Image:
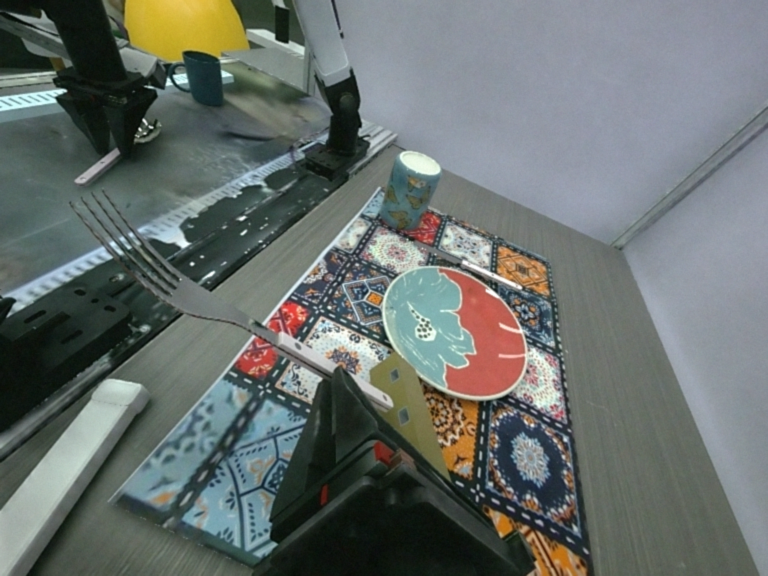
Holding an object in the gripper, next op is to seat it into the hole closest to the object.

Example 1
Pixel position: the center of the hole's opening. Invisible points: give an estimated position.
[403, 416]
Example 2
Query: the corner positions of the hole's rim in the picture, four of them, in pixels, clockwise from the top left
[398, 412], [406, 407], [409, 420], [401, 425]
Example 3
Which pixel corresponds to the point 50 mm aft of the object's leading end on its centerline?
[349, 382]
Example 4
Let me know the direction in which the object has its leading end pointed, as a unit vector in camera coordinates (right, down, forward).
[0.59, 0.57, 0.57]
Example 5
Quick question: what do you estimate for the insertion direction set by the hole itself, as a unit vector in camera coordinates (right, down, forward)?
[0.62, 0.65, 0.43]
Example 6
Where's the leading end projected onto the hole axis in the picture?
[393, 408]
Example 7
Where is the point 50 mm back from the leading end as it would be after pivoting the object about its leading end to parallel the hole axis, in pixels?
[348, 373]
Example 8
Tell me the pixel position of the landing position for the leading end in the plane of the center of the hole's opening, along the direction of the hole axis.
[399, 413]
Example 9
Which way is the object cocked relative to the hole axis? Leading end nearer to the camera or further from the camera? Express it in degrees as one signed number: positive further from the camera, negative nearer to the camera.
8
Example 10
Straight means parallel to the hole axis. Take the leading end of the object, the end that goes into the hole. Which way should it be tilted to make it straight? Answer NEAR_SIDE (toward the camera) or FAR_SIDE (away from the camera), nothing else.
NEAR_SIDE
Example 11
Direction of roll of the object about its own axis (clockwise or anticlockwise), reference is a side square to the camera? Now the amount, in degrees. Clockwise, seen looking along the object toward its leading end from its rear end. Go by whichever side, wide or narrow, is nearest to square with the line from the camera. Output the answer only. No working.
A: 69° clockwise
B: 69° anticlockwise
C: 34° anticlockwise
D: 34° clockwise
D
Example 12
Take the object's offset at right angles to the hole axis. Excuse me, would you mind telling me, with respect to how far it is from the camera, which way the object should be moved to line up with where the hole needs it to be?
Nearer the camera
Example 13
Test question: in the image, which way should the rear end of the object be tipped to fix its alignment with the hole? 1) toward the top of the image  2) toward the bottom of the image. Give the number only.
1
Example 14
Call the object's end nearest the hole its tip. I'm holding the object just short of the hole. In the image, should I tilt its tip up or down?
Down
